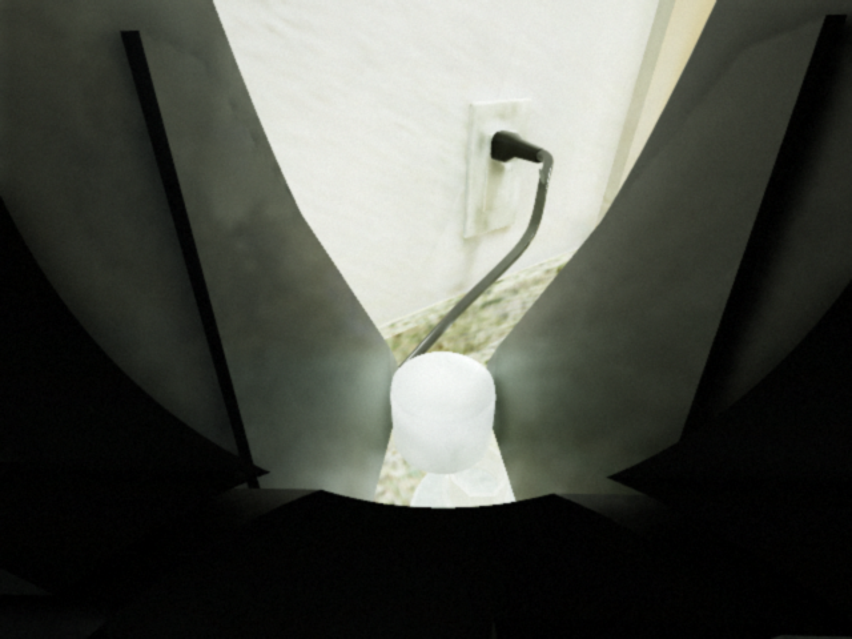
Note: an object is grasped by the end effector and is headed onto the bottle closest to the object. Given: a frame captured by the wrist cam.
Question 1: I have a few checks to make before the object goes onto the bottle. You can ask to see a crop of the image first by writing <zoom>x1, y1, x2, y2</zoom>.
<zoom>310, 310, 620, 620</zoom>
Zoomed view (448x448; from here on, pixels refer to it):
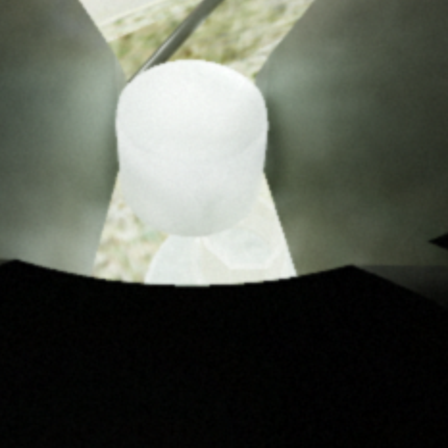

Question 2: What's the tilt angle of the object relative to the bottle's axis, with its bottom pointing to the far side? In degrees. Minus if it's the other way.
-4

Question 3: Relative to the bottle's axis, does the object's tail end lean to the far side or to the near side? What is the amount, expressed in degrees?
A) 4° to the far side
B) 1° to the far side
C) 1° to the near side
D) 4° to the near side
A

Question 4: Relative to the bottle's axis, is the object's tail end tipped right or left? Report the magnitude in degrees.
0°

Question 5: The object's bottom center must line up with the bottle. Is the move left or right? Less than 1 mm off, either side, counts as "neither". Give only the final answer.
right

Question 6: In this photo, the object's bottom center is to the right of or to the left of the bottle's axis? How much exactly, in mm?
13 mm left

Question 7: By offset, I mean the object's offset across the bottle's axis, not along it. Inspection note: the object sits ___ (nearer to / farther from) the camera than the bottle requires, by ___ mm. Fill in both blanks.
Nearer to, 12 mm

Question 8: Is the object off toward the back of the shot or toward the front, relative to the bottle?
Toward the front

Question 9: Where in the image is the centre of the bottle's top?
[243, 227]

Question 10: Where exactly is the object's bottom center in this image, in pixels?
[190, 173]

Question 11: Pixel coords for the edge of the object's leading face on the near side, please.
[180, 237]

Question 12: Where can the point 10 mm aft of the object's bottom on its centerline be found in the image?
[190, 138]

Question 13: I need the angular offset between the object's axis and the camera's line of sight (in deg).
40

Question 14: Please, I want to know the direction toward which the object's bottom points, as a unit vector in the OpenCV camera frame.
[0.01, 0.85, 0.53]

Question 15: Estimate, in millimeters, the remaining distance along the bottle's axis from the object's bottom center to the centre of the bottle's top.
37 mm

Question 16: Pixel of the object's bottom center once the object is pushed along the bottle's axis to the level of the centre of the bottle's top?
[189, 265]

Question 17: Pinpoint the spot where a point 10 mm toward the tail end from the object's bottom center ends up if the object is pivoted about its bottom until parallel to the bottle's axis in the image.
[190, 141]

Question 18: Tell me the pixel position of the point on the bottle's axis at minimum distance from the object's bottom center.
[255, 134]
